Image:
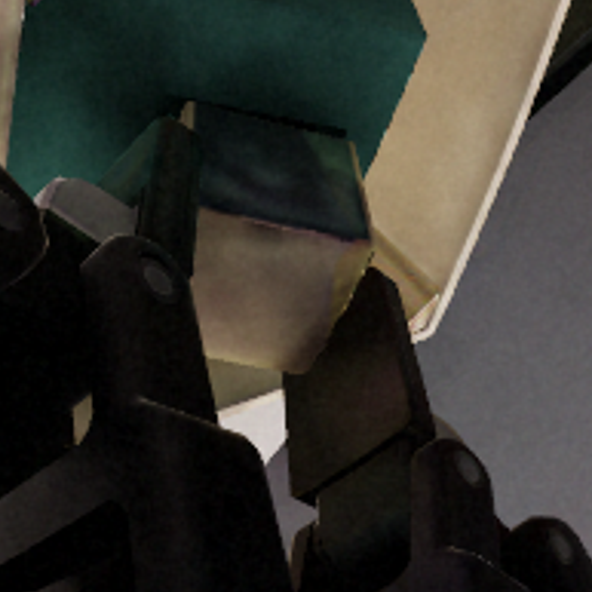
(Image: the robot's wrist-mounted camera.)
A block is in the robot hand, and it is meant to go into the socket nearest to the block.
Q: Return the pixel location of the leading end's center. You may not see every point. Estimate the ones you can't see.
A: (245, 188)

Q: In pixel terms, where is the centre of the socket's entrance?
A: (231, 183)

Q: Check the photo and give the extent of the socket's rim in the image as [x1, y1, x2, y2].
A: [123, 92, 348, 259]

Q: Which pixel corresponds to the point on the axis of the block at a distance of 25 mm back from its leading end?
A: (248, 286)

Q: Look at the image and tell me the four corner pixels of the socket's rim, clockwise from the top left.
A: (162, 92), (348, 129), (291, 259), (123, 229)

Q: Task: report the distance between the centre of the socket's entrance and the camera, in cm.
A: 15.9 cm

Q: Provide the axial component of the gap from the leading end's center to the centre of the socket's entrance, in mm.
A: 4.2 mm

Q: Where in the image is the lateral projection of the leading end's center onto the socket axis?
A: (232, 198)

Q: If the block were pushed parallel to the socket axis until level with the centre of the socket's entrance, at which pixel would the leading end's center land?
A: (244, 173)

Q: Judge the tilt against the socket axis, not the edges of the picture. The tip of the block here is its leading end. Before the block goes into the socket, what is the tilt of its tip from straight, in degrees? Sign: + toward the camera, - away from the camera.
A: -5°

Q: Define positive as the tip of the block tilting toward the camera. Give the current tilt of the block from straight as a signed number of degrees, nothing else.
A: -5

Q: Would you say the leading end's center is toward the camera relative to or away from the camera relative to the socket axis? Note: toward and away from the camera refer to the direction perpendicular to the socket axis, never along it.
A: toward

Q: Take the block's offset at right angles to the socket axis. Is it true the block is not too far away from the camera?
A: Yes

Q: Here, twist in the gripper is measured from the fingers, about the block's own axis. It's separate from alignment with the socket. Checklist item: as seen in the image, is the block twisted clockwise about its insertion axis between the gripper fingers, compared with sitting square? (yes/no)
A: No

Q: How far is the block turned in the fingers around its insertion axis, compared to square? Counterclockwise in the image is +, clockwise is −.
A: 25°

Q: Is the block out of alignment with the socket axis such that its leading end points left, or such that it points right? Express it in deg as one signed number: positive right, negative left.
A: 1

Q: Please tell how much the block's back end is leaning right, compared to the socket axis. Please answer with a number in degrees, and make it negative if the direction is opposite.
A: -1

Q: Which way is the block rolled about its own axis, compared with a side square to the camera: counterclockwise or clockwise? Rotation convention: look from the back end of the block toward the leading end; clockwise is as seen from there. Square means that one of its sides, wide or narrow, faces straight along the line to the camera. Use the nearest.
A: clockwise
